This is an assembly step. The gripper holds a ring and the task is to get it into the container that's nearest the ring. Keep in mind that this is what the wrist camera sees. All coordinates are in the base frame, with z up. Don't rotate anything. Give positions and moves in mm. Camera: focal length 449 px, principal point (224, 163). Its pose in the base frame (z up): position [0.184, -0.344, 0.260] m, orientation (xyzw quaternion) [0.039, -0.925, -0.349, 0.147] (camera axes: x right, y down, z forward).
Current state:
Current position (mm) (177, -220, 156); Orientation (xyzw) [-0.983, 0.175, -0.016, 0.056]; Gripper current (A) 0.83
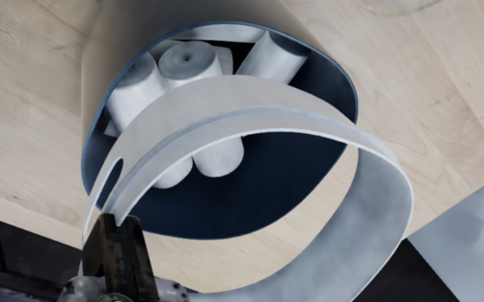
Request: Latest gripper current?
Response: 0.83 A
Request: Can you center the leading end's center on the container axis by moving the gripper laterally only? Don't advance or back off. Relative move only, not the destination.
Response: (-4, -8, 0)
